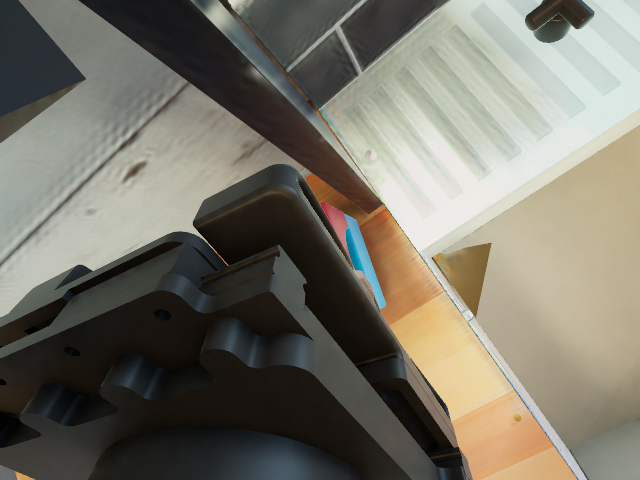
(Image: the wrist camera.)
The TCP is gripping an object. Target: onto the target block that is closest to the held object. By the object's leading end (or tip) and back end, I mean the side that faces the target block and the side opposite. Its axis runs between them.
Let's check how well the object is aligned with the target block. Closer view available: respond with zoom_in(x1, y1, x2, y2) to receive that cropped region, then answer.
zoom_in(210, 130, 430, 350)
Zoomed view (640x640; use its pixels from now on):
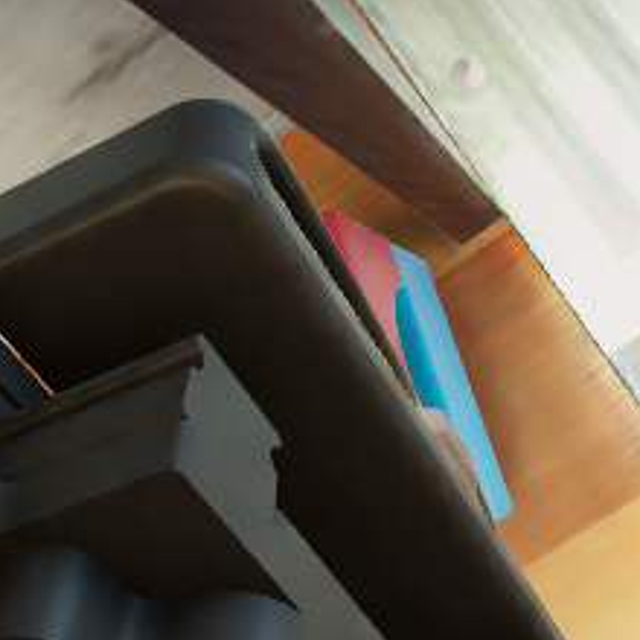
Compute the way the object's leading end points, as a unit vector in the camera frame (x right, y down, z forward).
[0.38, 0.10, 0.92]
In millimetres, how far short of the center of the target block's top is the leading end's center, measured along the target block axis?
2 mm
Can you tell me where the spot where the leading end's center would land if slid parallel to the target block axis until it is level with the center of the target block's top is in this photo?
[373, 416]
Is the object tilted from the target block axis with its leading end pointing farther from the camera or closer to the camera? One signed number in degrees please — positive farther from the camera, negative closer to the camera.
-1
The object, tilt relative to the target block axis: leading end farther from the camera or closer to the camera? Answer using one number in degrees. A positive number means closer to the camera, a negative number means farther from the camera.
+1
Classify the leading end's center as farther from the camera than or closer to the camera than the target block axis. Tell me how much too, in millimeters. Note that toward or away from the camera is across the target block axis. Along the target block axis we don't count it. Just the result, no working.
closer, 2 mm
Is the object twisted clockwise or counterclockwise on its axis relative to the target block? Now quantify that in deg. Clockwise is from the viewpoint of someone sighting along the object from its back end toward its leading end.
counterclockwise, 1°
